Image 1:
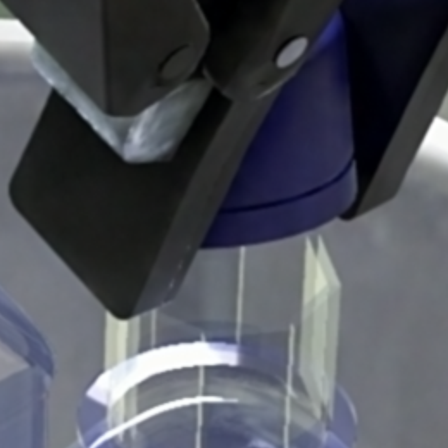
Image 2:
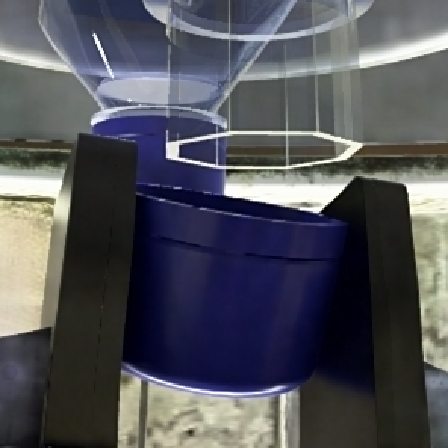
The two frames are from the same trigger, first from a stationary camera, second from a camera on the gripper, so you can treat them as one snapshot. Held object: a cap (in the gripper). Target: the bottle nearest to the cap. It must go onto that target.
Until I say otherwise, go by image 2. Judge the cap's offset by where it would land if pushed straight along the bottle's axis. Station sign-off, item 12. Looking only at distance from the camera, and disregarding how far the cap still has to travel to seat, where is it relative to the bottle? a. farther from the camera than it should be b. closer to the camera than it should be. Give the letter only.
a

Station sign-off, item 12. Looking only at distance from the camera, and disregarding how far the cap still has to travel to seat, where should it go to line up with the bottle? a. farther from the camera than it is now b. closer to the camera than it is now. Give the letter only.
b

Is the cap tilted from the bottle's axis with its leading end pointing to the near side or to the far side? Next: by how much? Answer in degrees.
11° to the near side

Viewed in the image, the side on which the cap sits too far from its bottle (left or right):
Left

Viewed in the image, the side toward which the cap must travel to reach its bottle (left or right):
Right

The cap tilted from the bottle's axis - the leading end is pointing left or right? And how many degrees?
10° right

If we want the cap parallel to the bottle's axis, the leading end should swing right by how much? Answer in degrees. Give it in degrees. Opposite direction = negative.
-10

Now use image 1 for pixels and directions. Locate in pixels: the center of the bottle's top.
(224, 270)

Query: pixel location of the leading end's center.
(215, 197)

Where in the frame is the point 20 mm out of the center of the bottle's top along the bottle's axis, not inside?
(231, 122)

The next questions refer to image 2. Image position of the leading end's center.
(228, 203)

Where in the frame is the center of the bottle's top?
(261, 152)

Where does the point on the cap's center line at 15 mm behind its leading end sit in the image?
(208, 312)

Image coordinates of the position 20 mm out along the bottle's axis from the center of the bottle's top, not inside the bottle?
(262, 308)

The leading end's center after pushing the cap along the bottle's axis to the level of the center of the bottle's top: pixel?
(229, 157)

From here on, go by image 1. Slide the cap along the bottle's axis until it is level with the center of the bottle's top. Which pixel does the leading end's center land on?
(213, 242)

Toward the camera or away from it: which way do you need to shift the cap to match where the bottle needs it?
Toward
